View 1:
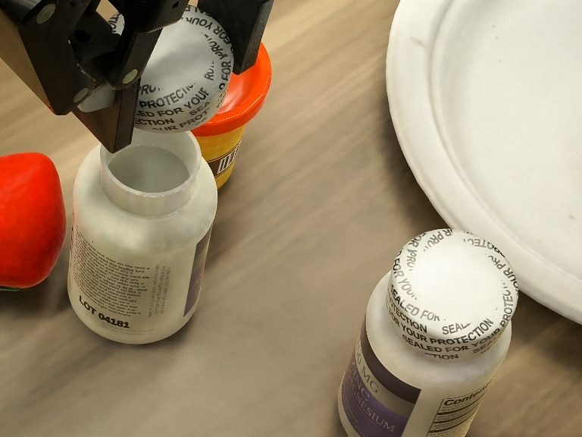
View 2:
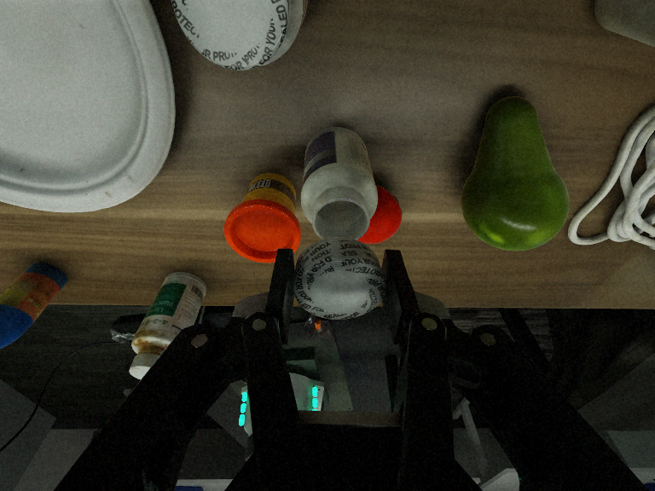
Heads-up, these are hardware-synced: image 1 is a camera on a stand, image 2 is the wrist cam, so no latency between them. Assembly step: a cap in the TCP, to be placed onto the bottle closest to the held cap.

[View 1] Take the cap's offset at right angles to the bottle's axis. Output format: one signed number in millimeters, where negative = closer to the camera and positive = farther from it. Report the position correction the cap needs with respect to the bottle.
-4.0

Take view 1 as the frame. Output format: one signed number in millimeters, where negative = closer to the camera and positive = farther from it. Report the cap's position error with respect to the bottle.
4.0
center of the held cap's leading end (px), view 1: (162, 83)
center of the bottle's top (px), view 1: (151, 154)
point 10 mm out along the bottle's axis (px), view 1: (153, 135)
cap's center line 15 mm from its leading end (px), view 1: (166, 53)
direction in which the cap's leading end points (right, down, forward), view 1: [-0.14, 0.52, 0.84]
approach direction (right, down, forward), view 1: [-0.14, 0.54, 0.83]
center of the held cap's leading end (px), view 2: (336, 266)
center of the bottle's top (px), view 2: (340, 222)
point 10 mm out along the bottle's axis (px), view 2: (341, 234)
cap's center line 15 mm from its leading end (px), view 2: (338, 290)
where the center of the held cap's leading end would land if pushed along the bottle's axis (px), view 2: (334, 226)
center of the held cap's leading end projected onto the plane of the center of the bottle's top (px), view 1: (154, 144)
